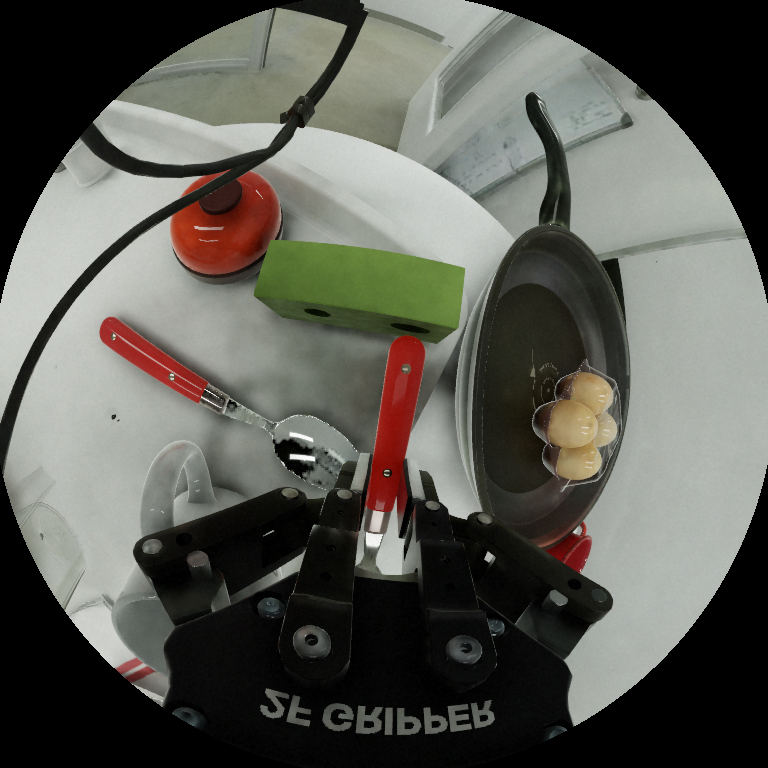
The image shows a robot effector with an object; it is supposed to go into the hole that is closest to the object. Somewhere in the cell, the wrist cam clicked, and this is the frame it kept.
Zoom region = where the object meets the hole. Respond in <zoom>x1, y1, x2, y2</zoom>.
<zoom>320, 260, 510, 450</zoom>
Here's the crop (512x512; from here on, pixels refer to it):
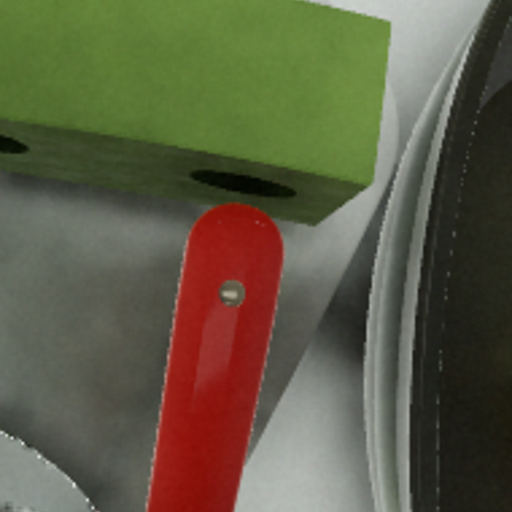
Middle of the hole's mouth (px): (243, 184)
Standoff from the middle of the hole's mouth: 3.3 mm
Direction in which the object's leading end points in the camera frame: [0.17, -0.98, 0.02]
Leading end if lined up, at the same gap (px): (240, 202)

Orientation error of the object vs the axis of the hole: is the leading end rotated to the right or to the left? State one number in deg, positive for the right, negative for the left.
0
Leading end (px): (243, 204)

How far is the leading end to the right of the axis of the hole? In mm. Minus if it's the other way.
+0.6

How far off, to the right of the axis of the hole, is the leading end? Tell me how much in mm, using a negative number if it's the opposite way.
+0.6

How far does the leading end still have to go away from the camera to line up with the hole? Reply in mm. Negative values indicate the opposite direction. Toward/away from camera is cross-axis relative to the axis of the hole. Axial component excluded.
-1.8

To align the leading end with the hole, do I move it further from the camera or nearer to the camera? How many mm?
Nearer, 1.8 mm
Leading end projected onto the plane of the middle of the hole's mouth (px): (246, 187)
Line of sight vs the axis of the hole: 76°
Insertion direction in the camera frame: [0.18, -0.98, 0.02]
